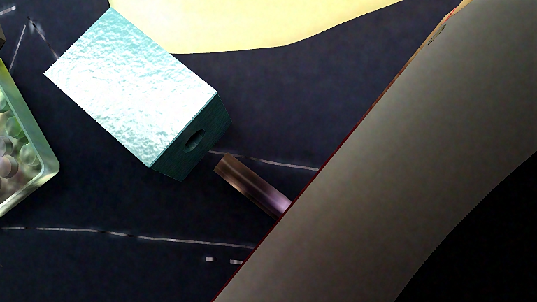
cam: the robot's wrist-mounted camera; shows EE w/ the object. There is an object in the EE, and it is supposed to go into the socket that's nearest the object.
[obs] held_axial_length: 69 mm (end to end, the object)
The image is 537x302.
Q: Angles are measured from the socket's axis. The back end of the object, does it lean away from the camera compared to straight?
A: Yes

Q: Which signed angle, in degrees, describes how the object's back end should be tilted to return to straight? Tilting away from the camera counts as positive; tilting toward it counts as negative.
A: -9.5°

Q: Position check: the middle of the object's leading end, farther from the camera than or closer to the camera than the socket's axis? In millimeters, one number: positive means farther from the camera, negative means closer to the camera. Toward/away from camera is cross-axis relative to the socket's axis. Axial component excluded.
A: 4.6

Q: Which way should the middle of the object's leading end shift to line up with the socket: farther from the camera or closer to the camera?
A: closer

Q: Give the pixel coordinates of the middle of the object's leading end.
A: [220, 161]

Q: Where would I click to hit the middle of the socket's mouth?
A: [194, 141]

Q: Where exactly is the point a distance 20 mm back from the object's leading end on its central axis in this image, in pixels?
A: [256, 189]

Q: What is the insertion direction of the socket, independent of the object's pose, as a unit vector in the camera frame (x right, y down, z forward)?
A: [-0.76, -0.62, 0.18]

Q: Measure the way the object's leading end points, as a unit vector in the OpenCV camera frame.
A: [-0.79, -0.62, 0.01]

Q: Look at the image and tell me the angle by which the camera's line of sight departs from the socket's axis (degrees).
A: 69.5

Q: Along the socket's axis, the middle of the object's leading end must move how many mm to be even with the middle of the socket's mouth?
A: 13.9 mm

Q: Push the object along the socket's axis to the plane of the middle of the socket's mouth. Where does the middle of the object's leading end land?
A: [198, 142]

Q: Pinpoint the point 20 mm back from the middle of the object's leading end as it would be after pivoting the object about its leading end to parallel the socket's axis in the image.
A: [254, 190]

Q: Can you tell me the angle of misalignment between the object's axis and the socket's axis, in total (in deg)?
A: 9.7
